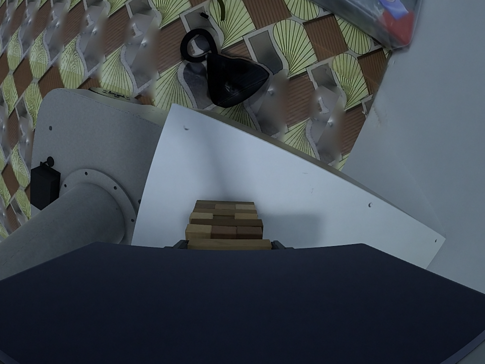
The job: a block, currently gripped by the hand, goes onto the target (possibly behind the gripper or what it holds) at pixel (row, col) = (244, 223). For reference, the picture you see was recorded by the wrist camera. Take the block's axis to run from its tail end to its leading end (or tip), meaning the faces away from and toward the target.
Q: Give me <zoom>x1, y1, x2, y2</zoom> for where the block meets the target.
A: <zoom>160, 180, 300, 320</zoom>
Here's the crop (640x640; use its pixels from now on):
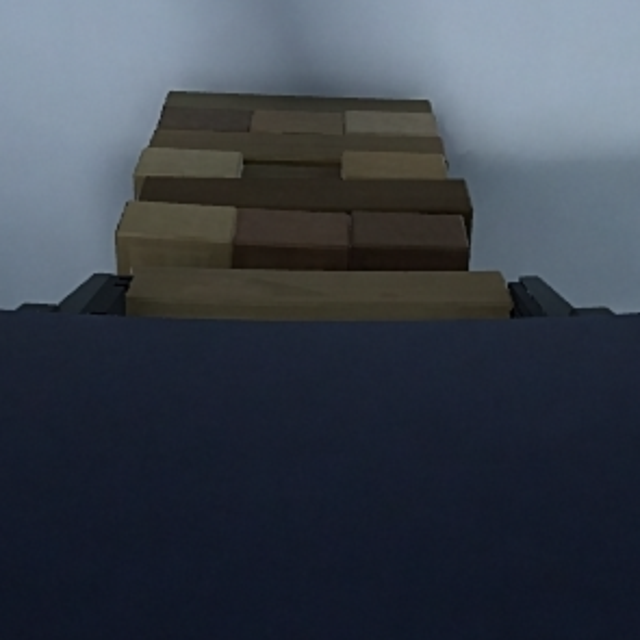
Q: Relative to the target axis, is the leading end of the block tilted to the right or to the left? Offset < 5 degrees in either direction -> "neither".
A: neither
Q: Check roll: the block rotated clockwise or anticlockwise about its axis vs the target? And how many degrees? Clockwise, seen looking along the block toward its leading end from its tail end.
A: Anticlockwise, 1.2 degrees
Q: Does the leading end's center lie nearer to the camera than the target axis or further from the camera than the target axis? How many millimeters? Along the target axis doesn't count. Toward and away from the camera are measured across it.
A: Further, 1 mm
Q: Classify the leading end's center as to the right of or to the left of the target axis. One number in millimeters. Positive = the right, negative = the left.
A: 5
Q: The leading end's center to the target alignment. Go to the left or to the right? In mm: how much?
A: Left, 5 mm
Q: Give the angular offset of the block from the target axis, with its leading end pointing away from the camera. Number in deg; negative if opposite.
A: 6.7
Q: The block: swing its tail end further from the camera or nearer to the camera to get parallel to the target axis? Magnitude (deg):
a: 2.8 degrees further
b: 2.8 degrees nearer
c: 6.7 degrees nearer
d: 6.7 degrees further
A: d
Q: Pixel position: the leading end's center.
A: [316, 322]
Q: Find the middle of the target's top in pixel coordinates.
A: [289, 295]
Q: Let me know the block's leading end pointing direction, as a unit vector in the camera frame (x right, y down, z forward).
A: [-0.05, -0.20, 0.98]
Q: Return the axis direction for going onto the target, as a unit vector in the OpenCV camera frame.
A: [-0.04, -0.32, 0.95]
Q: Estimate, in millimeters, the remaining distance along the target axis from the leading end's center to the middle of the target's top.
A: 8 mm
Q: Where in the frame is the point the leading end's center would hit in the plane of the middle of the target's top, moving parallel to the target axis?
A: [316, 299]
